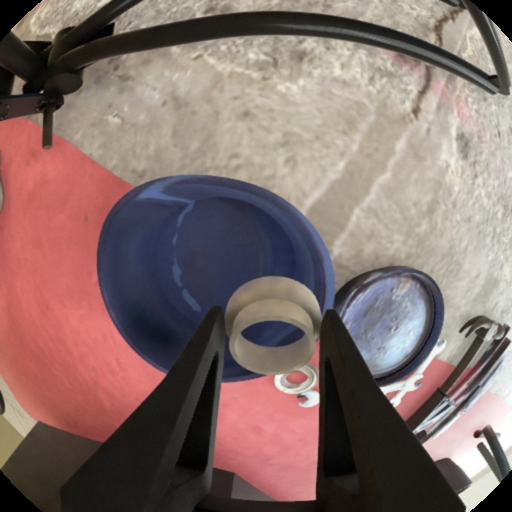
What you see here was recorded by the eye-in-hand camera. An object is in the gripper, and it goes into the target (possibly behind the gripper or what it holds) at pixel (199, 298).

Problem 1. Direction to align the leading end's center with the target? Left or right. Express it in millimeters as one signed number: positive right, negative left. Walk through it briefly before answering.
Leading end at (273, 317), target at (199, 298)
Gap along the axis ≈ 28.0 mm
Pushed straight in, it lands at (272, 289)
Its miss has a component of 67.2 px right
Scale that way ≈ 1.9 px/mm
Offset = 67.2 / 1.9 = 35.4 mm
Final answer: -35.4

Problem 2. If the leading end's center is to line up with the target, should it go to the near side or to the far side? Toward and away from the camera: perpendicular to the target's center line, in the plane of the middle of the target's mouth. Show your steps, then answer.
Leading end at (273, 317), target at (199, 298)
Gap along the axis ≈ 28.0 mm
Pushed straight in, it lands at (272, 289)
Its miss has a component of 33.1 px to the near side
Scale that way ≈ 1.69 px/mm
Offset = 33.1 / 1.69 = 19.6 mm
Final answer: far side

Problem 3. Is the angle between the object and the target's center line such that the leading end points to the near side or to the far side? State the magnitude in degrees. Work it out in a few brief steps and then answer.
If it were straight, the object would be seen about 31° from end-on
It's seen about 38° from end-on
Its rear end leans 38 - 31 = 7° to the far side, so its leading end points to the near side
Final answer: near side, 7 degrees
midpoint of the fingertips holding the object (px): (273, 316)
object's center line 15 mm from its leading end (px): (272, 343)
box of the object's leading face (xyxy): [226, 276, 319, 349]
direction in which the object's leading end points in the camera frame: [0.07, -0.39, 0.92]
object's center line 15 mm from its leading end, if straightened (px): (273, 339)
